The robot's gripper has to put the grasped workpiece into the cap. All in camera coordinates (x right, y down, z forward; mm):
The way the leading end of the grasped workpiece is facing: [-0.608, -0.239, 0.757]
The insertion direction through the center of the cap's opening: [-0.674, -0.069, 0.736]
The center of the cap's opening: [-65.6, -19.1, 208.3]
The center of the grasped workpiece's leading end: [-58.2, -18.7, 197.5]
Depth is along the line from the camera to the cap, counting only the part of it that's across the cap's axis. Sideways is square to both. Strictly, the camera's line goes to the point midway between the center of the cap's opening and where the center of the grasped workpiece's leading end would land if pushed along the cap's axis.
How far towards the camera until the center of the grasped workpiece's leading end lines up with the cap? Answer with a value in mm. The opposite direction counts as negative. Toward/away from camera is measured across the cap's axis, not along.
-1.9
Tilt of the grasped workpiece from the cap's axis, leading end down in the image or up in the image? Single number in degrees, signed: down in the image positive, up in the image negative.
-10
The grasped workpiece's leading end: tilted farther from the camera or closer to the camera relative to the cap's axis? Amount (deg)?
4 deg farther
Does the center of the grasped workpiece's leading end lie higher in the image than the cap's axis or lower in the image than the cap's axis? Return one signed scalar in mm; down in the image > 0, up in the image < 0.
-0.7
